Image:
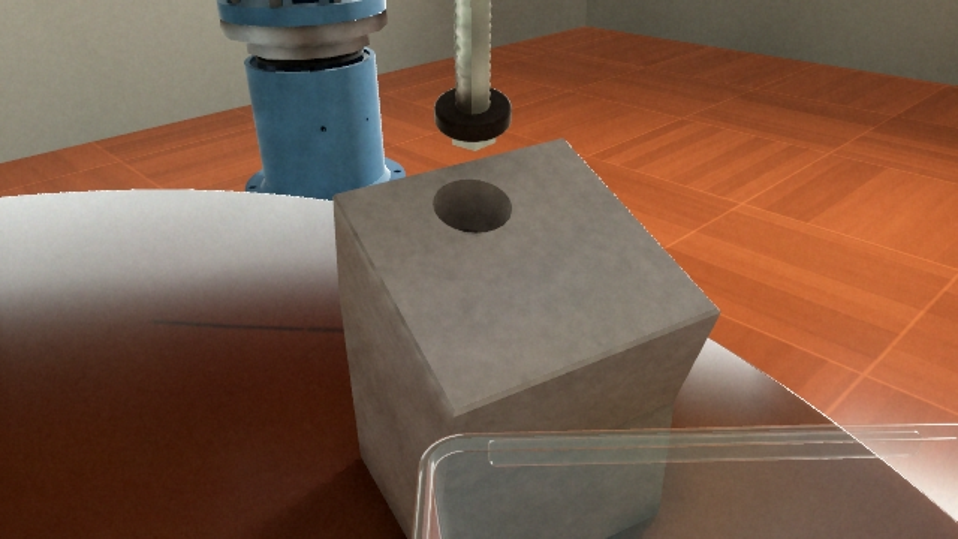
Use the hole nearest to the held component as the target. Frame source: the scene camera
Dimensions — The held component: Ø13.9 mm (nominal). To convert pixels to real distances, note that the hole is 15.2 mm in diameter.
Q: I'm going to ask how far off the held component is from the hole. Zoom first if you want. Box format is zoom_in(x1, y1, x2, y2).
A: zoom_in(350, 0, 700, 350)
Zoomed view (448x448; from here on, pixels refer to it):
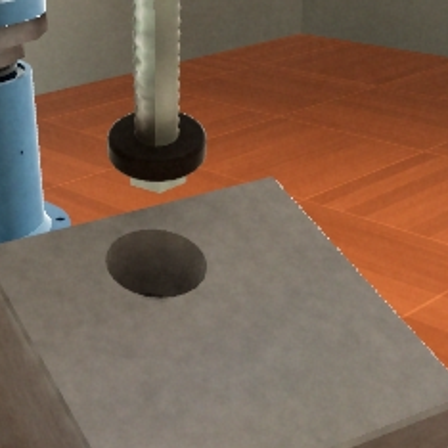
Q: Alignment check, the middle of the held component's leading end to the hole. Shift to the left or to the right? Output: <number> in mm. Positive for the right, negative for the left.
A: 1.4
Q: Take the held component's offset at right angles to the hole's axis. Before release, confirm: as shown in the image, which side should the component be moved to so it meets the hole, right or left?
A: Right
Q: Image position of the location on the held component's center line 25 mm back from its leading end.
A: (155, 11)
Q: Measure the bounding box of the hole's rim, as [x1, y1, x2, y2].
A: [105, 229, 207, 298]
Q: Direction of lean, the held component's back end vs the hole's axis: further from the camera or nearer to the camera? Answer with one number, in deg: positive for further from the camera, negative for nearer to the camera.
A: 1
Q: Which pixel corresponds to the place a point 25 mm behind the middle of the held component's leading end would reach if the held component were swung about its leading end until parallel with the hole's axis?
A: (175, 13)
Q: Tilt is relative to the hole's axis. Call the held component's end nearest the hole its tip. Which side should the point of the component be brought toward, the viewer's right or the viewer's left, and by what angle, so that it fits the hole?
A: The viewer's left, 6°
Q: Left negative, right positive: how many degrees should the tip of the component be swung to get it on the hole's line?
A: -6°
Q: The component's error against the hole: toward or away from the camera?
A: Away
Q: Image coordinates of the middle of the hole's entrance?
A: (156, 262)
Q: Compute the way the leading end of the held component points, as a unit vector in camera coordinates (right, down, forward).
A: [0.00, 0.70, 0.72]
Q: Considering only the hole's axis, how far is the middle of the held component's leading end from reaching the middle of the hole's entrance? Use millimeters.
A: 11.5 mm
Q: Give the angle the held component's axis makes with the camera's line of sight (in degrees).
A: 55 deg
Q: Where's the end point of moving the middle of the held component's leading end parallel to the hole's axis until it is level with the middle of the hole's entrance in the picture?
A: (150, 235)
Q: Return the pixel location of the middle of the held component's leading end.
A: (157, 175)
